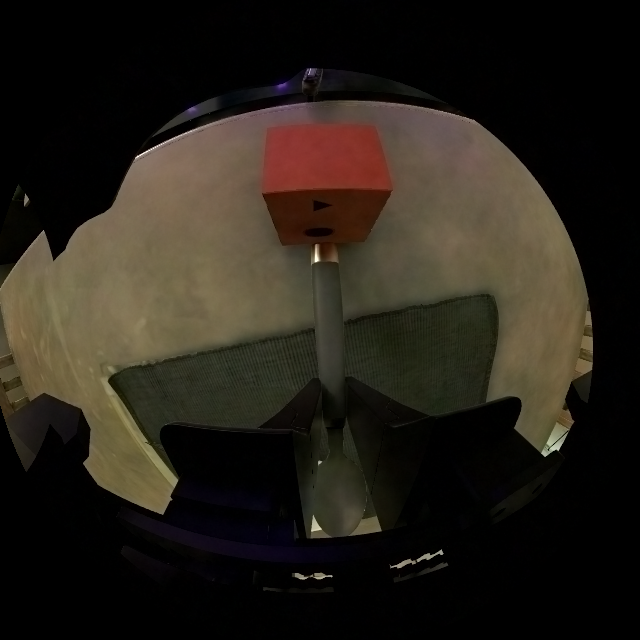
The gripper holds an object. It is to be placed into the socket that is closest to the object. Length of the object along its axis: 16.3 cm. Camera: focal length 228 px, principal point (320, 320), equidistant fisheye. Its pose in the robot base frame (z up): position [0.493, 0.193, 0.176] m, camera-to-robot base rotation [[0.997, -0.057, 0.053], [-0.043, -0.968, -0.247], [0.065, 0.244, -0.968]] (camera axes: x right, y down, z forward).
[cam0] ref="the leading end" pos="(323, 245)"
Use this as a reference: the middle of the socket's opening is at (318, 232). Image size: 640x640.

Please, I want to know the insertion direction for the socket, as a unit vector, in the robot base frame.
[0.00, 0.96, -0.30]
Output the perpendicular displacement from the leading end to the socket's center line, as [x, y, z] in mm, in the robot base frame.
[-1.8, -1.3, -4.1]
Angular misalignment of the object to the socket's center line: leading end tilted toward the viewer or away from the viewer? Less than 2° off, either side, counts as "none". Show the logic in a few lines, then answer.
If it were straight, the object would be seen about 68° from end-on
It's seen about 60° from end-on
Its back end leans 68 - 60 = 8° toward the viewer, so its leading end points away from the viewer
Answer: away
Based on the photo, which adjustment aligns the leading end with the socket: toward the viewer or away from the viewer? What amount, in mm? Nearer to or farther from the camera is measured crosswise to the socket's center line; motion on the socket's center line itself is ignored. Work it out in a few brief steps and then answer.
Leading end at (323, 245), socket at (318, 232)
Gap along the axis ≈ 10.1 mm
Pushed straight in, it lands at (322, 229)
Its miss has a component of 3.0 px toward the viewer
Scale that way ≈ 0.72 px/mm
Offset = 3.0 / 0.72 = 4.2 mm
Answer: away, 4.2 mm
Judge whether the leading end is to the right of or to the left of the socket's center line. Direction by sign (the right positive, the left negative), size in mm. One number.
2.2
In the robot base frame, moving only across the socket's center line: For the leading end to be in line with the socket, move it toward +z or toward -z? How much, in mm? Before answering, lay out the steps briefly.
Move to the right ≈ -2.2 mm, along [1.00, 0.02, 0.08]
Move away from the viewer ≈ 4.1 mm, along [0.08, -0.30, -0.95]
z: -2.2 × 0.08 + 4.1 × -0.95 = -4.1 mm
Answer: -z, 4.1 mm
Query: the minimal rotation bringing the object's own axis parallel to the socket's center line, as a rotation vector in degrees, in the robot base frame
[9, 0, 1]
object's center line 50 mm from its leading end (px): (329, 335)
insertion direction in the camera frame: [-0.06, -1.00, 0.05]
